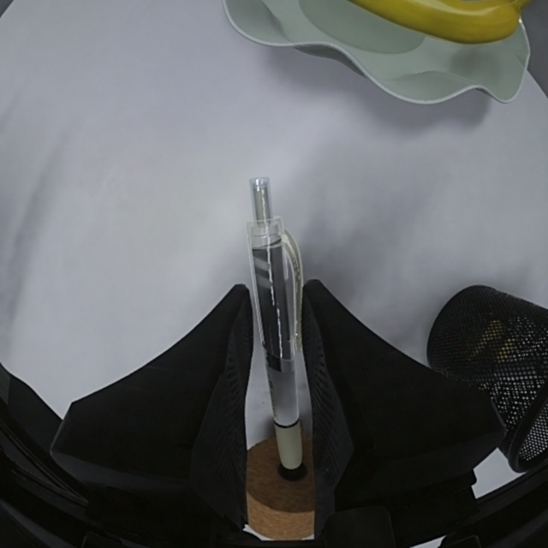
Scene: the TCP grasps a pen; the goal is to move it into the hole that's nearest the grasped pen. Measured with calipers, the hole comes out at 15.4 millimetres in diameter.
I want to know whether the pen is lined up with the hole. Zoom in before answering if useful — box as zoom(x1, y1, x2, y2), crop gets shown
zoom(240, 420, 340, 520)
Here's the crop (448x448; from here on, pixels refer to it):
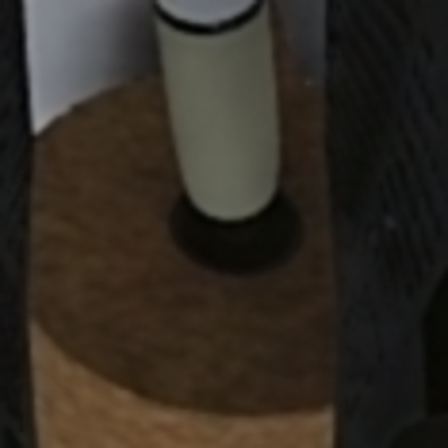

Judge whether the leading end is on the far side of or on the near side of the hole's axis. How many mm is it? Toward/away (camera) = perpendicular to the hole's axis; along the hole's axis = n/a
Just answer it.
3 mm to the near side

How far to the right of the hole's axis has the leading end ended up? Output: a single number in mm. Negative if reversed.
0

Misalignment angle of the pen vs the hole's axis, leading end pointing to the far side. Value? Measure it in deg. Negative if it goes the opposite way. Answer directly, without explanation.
11

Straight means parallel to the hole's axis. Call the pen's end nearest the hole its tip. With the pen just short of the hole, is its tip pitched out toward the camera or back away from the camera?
Back away from the camera

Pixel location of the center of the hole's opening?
(237, 224)

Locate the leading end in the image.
(238, 235)

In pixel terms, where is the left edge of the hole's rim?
(179, 214)

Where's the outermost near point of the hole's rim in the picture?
(227, 268)

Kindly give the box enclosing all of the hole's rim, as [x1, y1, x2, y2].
[178, 182, 295, 269]

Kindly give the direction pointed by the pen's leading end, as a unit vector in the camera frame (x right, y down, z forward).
[0.10, 0.94, 0.34]

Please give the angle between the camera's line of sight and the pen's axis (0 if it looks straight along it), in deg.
28

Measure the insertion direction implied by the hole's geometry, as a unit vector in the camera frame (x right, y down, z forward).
[-0.08, 0.98, 0.19]

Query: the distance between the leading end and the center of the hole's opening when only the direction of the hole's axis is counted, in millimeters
1

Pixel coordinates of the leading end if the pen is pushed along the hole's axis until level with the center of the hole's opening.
(237, 240)
